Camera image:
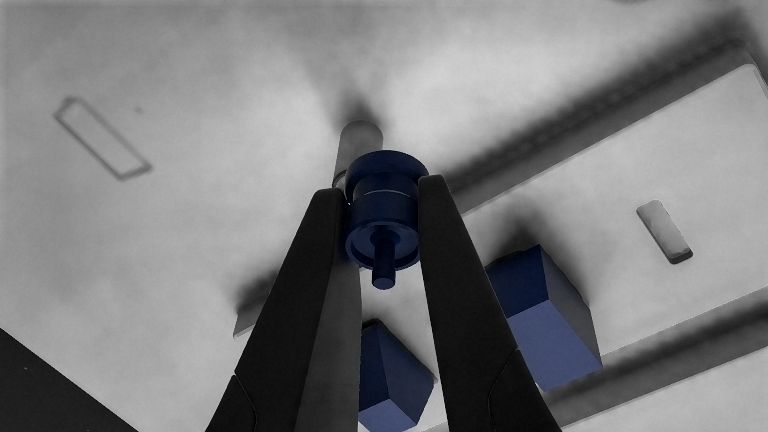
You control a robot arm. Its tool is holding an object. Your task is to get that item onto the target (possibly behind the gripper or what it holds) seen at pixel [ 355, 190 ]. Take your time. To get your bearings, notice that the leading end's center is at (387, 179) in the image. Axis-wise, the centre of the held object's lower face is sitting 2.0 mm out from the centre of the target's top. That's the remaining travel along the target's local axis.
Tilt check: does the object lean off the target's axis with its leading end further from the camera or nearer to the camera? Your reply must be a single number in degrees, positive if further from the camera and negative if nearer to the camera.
-11
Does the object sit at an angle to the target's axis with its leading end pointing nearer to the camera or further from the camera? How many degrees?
Nearer, 11 degrees
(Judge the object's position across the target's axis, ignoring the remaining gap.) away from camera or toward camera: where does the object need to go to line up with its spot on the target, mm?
away from camera, 4 mm
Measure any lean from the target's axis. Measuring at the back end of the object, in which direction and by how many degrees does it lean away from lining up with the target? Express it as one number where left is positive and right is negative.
-2°
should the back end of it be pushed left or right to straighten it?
left
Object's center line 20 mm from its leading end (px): (383, 272)
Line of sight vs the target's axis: 35 degrees
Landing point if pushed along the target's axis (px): (388, 172)
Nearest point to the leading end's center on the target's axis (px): (354, 196)
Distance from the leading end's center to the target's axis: 7 mm
